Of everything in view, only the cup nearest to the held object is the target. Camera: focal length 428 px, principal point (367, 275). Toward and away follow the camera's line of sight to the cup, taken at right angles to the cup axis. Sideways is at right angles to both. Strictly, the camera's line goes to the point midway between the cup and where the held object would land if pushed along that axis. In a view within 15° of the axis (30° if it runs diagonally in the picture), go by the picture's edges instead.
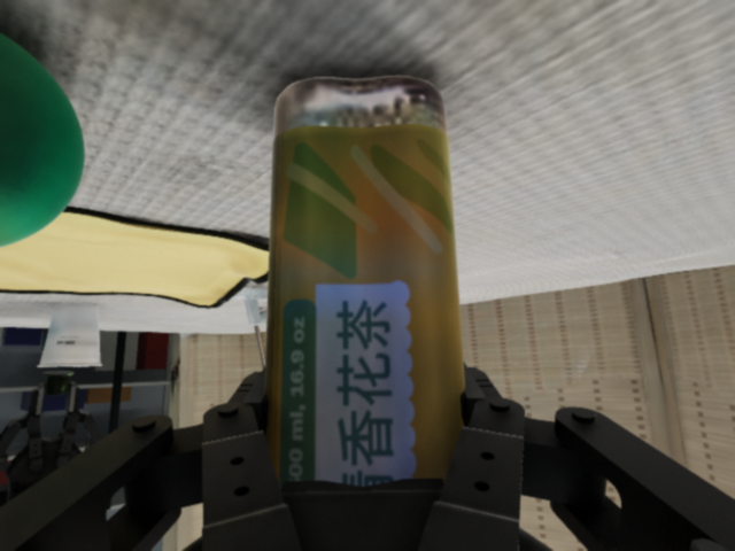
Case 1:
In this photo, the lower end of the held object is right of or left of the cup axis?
Left
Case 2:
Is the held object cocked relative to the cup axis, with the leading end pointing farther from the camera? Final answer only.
No
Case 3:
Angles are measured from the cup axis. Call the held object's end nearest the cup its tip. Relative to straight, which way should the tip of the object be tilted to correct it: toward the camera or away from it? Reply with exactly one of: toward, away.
away
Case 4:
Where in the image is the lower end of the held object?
(58, 372)
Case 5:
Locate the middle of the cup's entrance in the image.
(70, 366)
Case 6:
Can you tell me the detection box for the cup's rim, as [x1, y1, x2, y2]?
[40, 365, 100, 366]
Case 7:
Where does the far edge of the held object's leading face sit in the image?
(59, 370)
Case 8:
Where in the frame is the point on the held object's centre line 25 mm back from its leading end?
(56, 391)
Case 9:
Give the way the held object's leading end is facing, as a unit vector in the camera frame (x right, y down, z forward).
[0.08, -0.99, 0.07]
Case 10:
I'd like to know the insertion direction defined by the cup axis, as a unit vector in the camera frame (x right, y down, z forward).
[-0.02, -0.98, 0.20]
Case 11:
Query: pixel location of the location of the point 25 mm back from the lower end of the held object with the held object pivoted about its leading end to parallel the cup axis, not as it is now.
(56, 391)
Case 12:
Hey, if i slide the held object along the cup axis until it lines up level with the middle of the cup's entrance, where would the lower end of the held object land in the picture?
(59, 366)
